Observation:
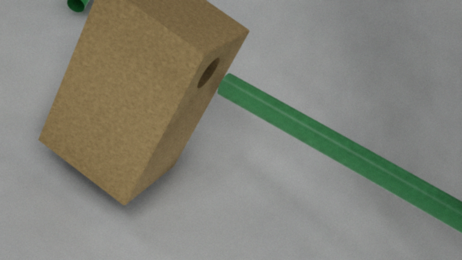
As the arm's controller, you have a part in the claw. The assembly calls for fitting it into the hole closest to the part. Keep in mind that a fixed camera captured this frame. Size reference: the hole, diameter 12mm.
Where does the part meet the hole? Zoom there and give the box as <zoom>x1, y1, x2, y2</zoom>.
<zoom>150, 30, 280, 160</zoom>
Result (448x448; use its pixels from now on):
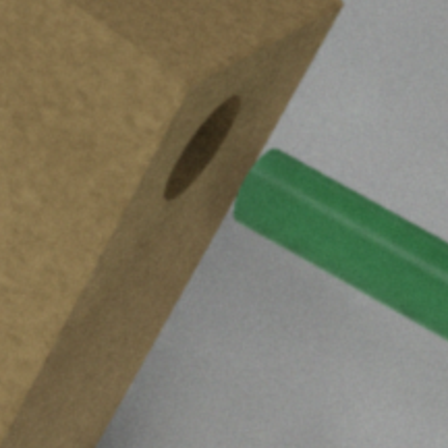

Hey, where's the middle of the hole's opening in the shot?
(202, 148)

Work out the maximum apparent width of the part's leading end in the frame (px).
85 px

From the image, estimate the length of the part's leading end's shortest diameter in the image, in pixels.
29 px

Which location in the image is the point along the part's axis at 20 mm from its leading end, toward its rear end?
(434, 287)

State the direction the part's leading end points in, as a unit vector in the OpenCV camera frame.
[-0.82, -0.49, 0.30]

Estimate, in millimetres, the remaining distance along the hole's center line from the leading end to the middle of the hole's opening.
5.8 mm

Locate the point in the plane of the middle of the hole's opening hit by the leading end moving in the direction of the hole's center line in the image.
(208, 150)

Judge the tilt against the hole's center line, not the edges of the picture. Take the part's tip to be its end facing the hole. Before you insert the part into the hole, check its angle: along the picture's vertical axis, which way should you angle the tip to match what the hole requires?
Up

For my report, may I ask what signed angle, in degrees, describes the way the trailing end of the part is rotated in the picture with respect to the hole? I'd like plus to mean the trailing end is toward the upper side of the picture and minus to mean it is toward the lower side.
+5°

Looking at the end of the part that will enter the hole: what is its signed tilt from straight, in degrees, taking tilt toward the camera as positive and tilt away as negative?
-9°

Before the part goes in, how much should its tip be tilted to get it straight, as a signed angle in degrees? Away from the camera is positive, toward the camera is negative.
-9°

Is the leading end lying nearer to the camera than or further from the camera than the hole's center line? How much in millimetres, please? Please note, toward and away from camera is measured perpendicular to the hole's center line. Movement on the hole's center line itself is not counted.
further, 2.8 mm

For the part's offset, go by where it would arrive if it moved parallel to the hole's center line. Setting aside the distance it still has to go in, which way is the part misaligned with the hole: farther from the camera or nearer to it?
Farther
